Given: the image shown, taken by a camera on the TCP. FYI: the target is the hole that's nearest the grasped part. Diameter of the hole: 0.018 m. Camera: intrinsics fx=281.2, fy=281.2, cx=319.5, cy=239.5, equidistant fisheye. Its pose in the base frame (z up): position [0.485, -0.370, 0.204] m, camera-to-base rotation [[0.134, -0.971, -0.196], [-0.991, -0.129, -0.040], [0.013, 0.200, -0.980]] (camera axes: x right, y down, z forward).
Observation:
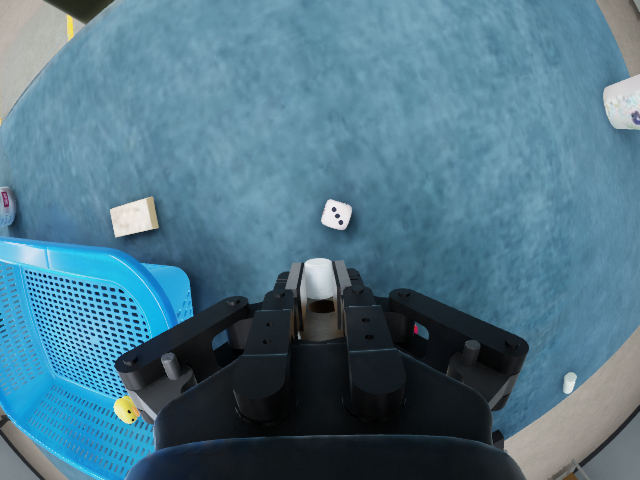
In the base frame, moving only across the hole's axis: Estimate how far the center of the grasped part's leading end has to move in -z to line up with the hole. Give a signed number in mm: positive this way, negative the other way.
2.2
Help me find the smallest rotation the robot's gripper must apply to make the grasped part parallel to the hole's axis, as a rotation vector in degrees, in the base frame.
[0, 1, 0]
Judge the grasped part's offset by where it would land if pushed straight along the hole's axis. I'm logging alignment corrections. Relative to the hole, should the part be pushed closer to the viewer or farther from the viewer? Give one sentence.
It should be pushed farther from the viewer.
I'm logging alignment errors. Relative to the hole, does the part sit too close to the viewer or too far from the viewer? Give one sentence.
It sits too close to the viewer.
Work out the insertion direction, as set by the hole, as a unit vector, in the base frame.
[-0.98, -0.18, 0.00]
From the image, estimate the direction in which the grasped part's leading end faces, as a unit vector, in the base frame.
[-0.98, -0.18, -0.01]
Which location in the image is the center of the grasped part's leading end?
(319, 293)
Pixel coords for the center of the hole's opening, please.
(323, 306)
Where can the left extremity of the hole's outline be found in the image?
(308, 307)
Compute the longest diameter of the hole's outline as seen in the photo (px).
31
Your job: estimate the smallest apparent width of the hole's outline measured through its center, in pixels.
13
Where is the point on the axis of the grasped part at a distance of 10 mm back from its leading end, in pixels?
(319, 276)
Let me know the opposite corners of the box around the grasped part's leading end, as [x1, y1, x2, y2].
[305, 288, 334, 299]
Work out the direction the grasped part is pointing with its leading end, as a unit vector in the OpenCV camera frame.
[0.04, 0.98, 0.21]
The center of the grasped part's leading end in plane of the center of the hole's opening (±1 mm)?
no
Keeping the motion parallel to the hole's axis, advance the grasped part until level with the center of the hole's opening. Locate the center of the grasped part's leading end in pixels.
(320, 308)
